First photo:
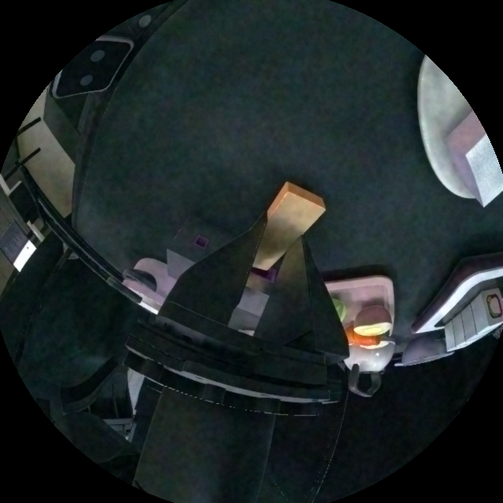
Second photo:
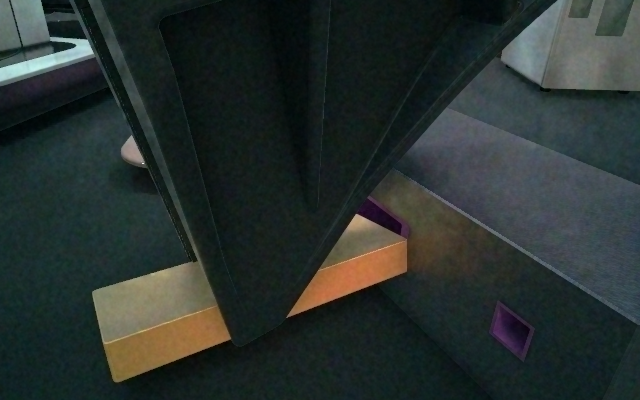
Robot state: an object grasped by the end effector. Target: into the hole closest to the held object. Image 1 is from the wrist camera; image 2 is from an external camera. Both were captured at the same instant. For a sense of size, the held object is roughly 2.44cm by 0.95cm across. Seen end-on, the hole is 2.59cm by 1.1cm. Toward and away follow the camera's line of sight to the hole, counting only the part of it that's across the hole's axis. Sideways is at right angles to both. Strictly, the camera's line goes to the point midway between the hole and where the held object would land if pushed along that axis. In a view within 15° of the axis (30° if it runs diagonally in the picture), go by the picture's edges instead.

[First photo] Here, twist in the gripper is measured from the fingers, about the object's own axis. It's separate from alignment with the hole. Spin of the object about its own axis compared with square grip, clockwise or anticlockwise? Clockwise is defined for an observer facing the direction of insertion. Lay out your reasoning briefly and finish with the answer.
Across its leading end, its midline runs from (239, 258) to (267, 265)
Square in the fingers, that would run from (240, 255) to (267, 268)
So it's rolled about 11° anticlockwise
Final answer: anticlockwise
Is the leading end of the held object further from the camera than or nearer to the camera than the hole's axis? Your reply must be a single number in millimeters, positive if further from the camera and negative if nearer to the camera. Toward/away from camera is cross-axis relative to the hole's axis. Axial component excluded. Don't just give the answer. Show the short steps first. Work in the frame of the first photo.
The first photo: leading end at (253, 262), hole at (258, 269)
The second photo: leading end at (380, 240), hole at (372, 219)
Let g be the gap along the axis, d the offset away from the first photo's camera, and s the offset to the right in the first photo
s ≈ -6.7 mm
In the first photo it looks 1.4 mm out along the axis: 0.59 g + 0.81 d + 0.03 s = 1.4
In the second photo it looks -0.6 mm out along the axis: 0.85 g + 0.45 d + 0.28 s = -0.6
Solving: g = 0.7 mm, d = 1.4 mm
Final answer: 1.4
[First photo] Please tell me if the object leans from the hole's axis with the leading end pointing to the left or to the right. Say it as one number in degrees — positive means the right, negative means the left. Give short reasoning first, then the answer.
Leading end at (253, 262)
50 mm back along its center line: (284, 223)
If it were straight, that would be at (285, 224)
The difference has a component of 1.6 px to the left
At about 1.63 px/mm, that's 1.6 / 1.63 = 1.0 mm
Its tail end leans asin(1.0 / 50) = 1° that way, so its leading end points to the right
Final answer: 1
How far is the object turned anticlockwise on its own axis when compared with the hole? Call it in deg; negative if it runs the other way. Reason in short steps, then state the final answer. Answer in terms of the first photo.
Across its leading end, its midline runs from (239, 258) to (267, 265)
Matched to the hole, that would run from (240, 255) to (267, 268)
So it's rolled about 11° anticlockwise
Final answer: 11
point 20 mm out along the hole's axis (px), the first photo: (269, 257)
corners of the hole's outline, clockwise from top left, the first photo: (246, 257), (273, 270), (271, 280), (242, 267)
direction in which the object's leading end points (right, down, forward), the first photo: [-0.36, 0.51, 0.78]
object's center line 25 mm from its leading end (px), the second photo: (305, 265)
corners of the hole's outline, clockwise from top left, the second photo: (350, 185), (402, 224), (397, 257), (348, 215)
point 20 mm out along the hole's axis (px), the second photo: (313, 236)
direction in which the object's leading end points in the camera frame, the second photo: [0.86, -0.23, 0.45]
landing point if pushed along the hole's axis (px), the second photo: (383, 239)
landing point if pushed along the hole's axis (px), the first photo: (253, 262)
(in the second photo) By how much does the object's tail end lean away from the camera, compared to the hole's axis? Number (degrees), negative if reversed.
-1
